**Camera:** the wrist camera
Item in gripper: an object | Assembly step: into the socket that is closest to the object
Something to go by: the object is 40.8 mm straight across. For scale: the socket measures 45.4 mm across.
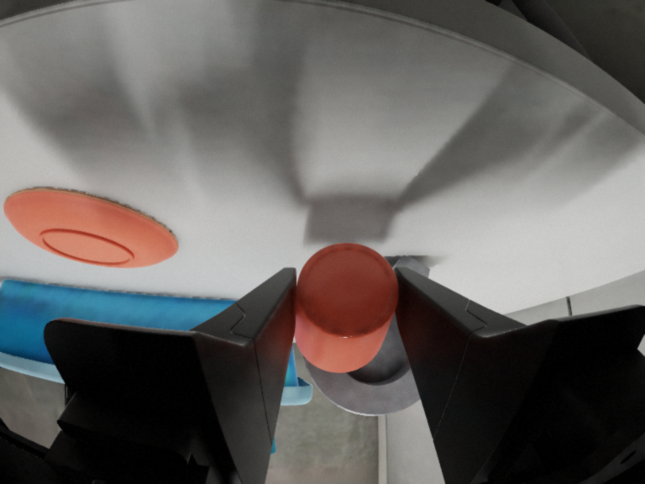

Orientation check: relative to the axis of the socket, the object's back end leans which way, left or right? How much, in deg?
2° left
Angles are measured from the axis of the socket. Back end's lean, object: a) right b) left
b
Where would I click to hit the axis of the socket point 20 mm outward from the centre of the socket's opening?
[386, 340]
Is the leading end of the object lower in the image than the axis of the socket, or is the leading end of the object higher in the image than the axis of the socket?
Higher
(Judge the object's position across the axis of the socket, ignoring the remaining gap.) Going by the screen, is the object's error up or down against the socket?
The error is up on the screen.
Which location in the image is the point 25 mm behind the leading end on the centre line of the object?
[342, 312]
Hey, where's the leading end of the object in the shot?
[339, 327]
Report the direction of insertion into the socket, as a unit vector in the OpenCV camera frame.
[-0.03, 0.34, 0.94]
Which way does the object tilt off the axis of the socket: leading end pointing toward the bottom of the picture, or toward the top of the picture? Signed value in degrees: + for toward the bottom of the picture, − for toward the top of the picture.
8
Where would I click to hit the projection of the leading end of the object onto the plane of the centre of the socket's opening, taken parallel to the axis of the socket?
[335, 331]
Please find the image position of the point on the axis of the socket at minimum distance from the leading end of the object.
[387, 340]
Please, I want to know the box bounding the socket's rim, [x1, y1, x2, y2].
[334, 300, 419, 385]
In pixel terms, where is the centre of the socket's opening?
[377, 342]
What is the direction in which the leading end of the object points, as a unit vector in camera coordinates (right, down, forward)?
[0.00, 0.47, 0.88]
